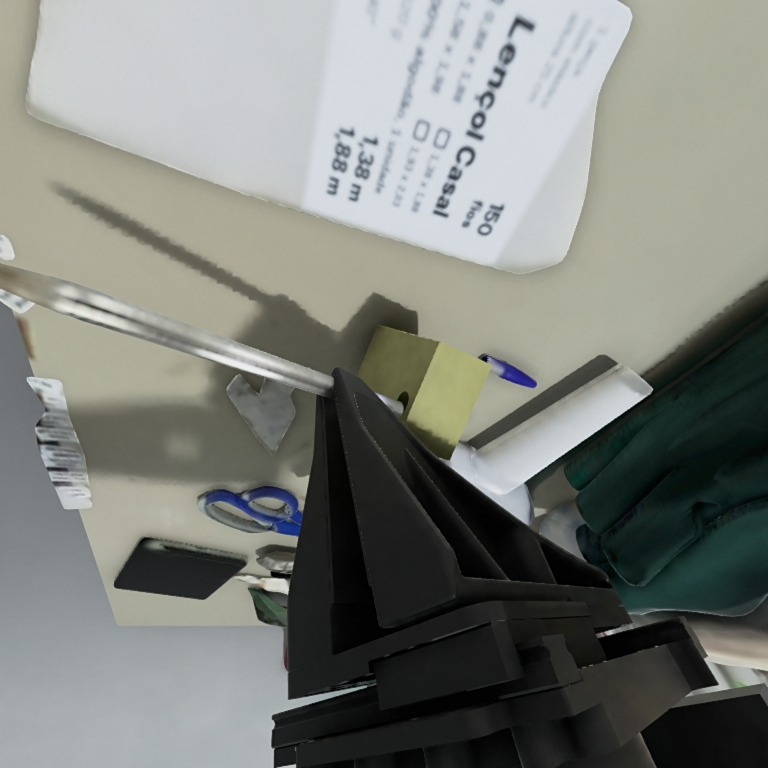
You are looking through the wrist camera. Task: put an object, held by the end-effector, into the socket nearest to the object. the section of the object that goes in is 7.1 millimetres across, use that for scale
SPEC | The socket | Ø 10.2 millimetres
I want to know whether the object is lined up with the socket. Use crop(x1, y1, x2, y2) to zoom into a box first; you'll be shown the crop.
crop(350, 360, 450, 460)
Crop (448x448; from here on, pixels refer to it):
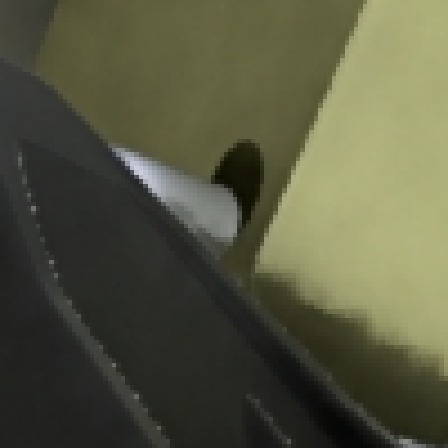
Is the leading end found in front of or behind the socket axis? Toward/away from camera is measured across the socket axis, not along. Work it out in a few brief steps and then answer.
Leading end at (209, 222), socket at (232, 192)
Gap along the axis ≈ 2.7 mm
Pushed straight in, it lands at (234, 230)
Its miss has a component of 14.1 px toward the viewer
Scale that way ≈ 5.13 px/mm
Offset = 14.1 / 5.13 = 2.7 mm
Answer: in front
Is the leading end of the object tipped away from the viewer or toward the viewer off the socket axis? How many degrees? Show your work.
If it were straight, the object would be seen about 62° from end-on
It's seen about 43° from end-on
Its tail end leans 62 - 43 = 19° toward the viewer, so its leading end points away from the viewer
Answer: away, 19°
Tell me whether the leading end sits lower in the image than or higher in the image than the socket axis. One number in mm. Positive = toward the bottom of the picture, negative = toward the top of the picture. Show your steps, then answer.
Leading end at (209, 222), socket at (232, 192)
Gap along the axis ≈ 2.7 mm
Pushed straight in, it lands at (234, 230)
Its miss has a component of 35.4 px toward the bottom of the picture
Scale that way ≈ 10.77 px/mm
Offset = 35.4 / 10.77 = 3.3 mm
Answer: +3.3
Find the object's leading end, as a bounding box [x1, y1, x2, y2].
[180, 184, 239, 260]
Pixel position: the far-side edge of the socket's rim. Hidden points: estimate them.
(208, 184)
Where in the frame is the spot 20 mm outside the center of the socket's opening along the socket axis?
(44, 126)
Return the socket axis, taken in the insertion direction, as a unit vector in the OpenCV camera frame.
[0.85, 0.31, 0.42]
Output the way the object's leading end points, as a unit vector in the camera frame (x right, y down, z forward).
[0.67, 0.26, 0.70]
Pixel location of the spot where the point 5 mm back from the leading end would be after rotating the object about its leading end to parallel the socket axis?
(162, 206)
